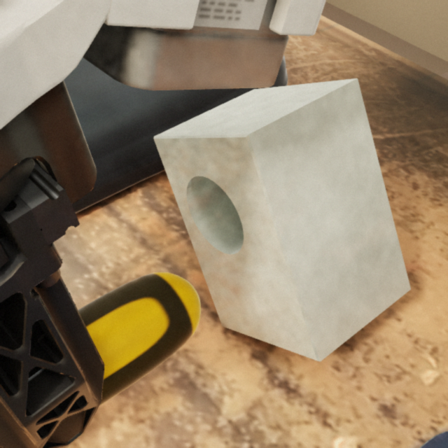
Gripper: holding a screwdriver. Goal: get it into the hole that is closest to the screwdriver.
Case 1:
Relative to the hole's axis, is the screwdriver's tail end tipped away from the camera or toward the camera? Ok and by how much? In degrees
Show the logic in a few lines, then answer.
If it were straight, the screwdriver would be seen about 65° from end-on
It's seen about 66° from end-on
Its tail end leans 66 - 65 = 1° away from the camera, so its leading end points toward the camera
Answer: away, 1°

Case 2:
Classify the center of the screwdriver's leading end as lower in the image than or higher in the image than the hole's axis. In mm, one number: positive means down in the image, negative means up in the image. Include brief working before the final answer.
Leading end at (192, 291), hole at (214, 215)
Gap along the axis ≈ 15.2 mm
Pushed straight in, it lands at (229, 268)
Its miss has a component of 52.7 px down in the image
Scale that way ≈ 3.23 px/mm
Offset = 52.7 / 3.23 = 16.3 mm
Answer: 16.3

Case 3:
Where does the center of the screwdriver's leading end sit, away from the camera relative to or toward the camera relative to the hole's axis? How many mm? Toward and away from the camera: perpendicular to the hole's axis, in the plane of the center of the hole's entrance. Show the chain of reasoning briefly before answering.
Leading end at (192, 291), hole at (214, 215)
Gap along the axis ≈ 15.2 mm
Pushed straight in, it lands at (229, 268)
Its miss has a component of 13.8 px away from the camera
Scale that way ≈ 1.56 px/mm
Offset = 13.8 / 1.56 = 8.8 mm
Answer: away, 8.8 mm

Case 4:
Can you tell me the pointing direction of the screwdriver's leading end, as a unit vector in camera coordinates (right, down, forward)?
[0.76, -0.44, 0.48]
